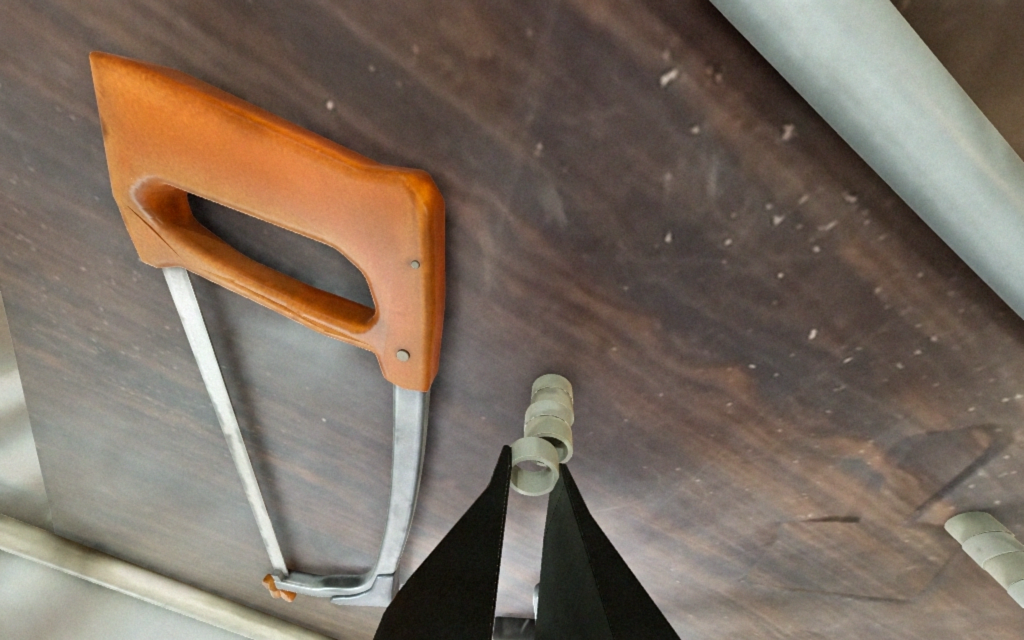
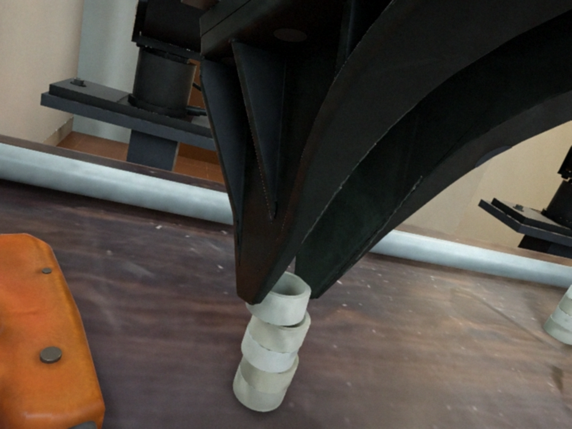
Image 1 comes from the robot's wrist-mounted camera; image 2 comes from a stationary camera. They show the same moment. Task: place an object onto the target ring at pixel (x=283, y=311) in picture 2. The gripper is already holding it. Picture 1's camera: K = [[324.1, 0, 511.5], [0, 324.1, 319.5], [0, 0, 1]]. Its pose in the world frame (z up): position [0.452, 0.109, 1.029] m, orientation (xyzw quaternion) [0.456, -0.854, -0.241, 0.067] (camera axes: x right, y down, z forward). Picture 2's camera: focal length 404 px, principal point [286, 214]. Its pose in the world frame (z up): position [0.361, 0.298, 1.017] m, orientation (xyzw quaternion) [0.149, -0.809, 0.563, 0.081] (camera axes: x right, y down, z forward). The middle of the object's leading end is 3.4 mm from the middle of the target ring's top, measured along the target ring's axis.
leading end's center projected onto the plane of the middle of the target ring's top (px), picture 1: [532, 449]
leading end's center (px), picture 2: [274, 308]

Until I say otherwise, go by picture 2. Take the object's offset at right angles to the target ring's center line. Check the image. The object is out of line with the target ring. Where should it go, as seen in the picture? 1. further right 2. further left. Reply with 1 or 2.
1

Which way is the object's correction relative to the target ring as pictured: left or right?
Right
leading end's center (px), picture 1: [532, 456]
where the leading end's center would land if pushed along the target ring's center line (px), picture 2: [272, 316]
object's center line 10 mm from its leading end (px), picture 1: [531, 476]
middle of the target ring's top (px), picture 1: [547, 450]

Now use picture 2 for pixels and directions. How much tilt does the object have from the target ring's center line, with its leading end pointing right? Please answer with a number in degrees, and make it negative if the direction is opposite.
+4.4

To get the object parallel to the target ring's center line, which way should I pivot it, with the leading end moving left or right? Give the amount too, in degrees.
left, 4.4°

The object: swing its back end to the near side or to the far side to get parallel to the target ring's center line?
near side
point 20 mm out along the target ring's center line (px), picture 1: [547, 495]
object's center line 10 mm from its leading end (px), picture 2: [281, 283]

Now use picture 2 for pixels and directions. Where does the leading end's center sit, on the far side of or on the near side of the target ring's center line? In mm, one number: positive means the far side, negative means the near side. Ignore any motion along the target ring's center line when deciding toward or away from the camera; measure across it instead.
-5.3
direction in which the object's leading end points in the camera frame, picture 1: [0.09, -0.38, 0.92]
